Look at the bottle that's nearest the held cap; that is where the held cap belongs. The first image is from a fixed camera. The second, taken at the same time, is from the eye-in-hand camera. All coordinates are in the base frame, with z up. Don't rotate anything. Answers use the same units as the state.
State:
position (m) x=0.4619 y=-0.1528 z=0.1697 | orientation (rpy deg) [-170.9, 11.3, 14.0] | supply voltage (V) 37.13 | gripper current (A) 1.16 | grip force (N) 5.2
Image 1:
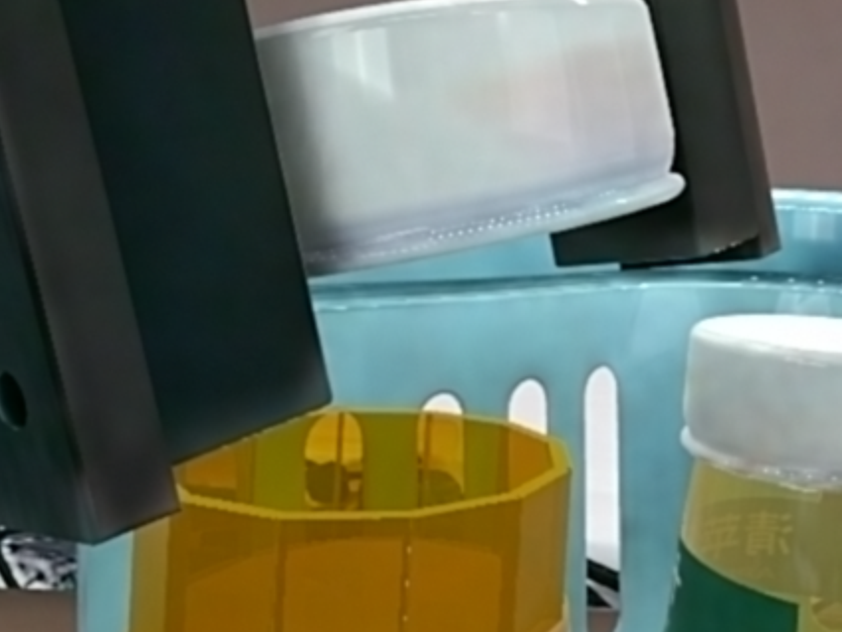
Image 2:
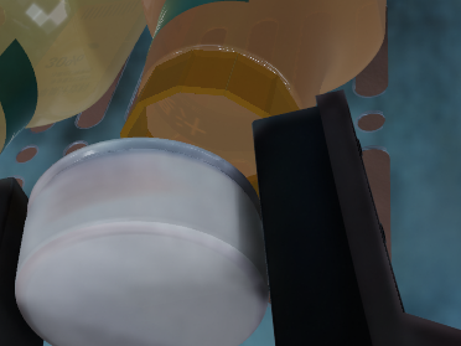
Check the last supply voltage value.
37.13 V
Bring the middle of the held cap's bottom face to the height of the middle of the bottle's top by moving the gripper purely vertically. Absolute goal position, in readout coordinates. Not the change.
x=0.4619 y=-0.1528 z=0.1513
